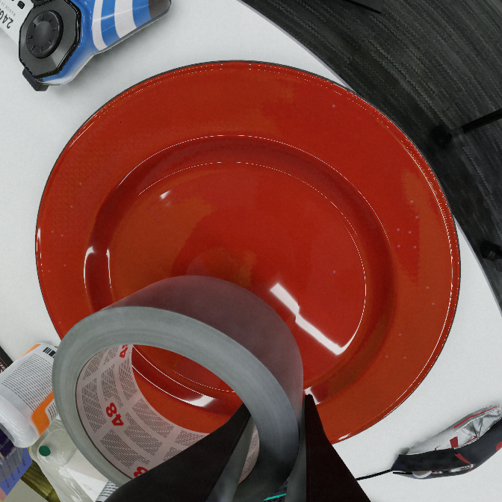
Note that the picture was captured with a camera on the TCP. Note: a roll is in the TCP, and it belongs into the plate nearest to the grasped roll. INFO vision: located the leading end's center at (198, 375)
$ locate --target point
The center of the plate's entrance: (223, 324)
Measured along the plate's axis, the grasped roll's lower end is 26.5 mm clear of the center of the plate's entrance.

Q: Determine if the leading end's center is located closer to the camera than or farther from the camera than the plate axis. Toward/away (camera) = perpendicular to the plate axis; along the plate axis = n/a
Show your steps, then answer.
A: Leading end at (198, 375), plate at (223, 324)
Gap along the axis ≈ 26.5 mm
Pushed straight in, it lands at (211, 344)
Its miss has a component of 22.4 px farther from the camera
Scale that way ≈ 1.4 px/mm
Offset = 22.4 / 1.4 = 16.0 mm
Answer: Farther
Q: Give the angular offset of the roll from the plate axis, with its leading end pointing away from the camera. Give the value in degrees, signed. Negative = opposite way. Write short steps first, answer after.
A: If it were straight, the roll would be seen about 48° from end-on
It's seen about 35° from end-on
Its rear end leans 48 - 35 = 13° closer to the camera, so its leading end points farther from the camera
Answer: +13
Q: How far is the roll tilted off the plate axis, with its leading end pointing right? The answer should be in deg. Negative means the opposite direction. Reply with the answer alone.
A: +5
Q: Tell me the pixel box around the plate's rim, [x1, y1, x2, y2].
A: [38, 64, 455, 454]
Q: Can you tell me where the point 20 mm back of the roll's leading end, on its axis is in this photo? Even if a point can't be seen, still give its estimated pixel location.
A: (184, 396)
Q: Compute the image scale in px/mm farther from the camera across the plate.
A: 1.5
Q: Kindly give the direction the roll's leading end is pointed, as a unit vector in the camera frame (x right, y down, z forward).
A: [0.36, -0.11, 0.92]
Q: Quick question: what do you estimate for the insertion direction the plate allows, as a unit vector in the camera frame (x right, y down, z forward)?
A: [0.33, -0.34, 0.88]
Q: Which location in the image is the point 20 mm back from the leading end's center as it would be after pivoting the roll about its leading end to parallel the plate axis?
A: (185, 404)
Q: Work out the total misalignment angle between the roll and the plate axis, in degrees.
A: 14
